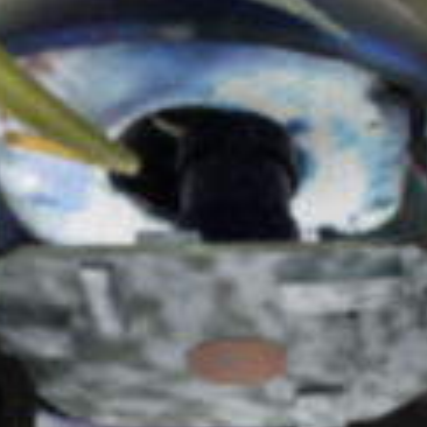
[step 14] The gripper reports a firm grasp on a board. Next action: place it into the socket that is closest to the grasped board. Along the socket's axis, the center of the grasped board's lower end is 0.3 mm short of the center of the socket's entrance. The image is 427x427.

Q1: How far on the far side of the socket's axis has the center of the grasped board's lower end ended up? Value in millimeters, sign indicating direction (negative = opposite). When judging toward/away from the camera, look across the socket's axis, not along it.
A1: -4
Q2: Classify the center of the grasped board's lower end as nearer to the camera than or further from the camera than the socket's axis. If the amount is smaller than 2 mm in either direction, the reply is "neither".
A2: Nearer
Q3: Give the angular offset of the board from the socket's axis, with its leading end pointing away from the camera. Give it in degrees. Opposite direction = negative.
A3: 0
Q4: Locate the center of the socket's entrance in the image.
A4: [194, 168]
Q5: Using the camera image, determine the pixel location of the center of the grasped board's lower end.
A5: [236, 150]
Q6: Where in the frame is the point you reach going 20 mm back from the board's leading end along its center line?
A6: [236, 266]
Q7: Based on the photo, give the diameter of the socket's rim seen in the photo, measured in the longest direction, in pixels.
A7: 169 px
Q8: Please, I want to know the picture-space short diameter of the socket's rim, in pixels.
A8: 114 px
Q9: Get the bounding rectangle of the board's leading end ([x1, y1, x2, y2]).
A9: [177, 107, 296, 190]
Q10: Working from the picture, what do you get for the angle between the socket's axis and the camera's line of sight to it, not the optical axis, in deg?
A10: 47°
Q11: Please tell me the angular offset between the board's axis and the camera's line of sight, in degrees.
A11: 45°
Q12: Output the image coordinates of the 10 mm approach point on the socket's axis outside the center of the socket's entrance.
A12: [192, 222]
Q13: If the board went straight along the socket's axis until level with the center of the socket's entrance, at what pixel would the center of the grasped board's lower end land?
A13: [236, 149]
